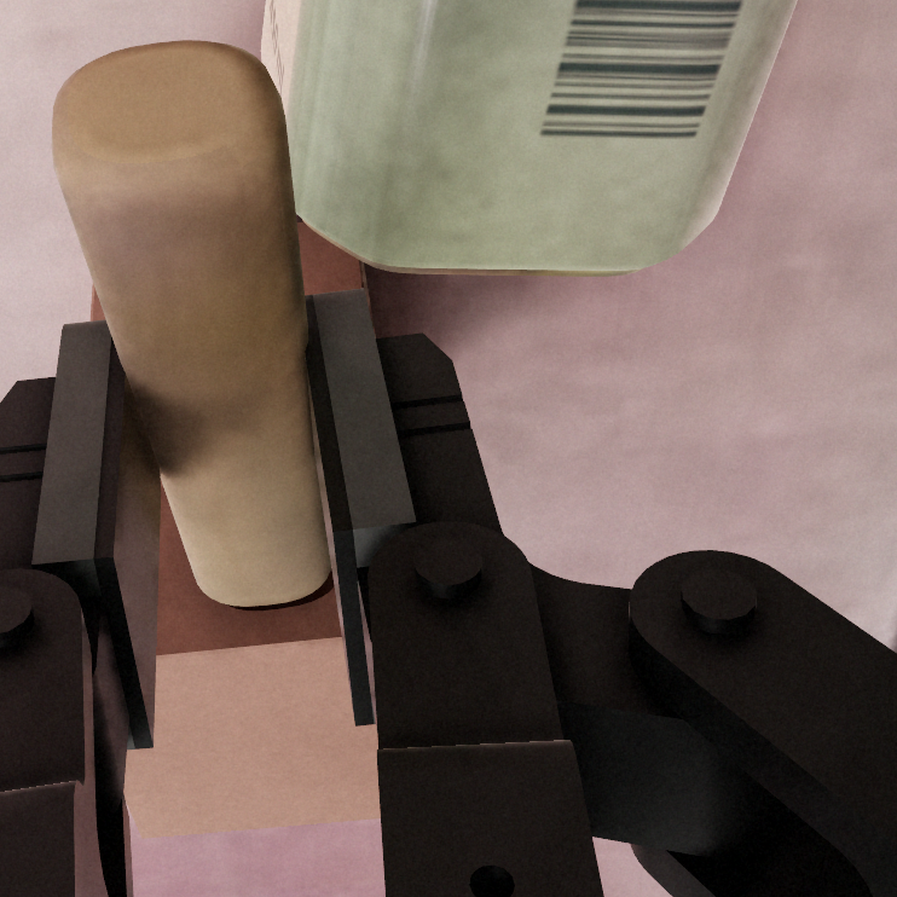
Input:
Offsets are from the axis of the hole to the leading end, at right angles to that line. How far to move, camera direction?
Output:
10.6 mm away from the camera.

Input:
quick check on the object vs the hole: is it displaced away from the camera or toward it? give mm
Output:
toward the camera, 10.6 mm

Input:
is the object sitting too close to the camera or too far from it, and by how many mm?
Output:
too close to the camera, 10.6 mm

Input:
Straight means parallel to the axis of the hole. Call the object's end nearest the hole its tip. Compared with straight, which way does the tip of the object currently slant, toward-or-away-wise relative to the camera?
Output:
Away from the camera
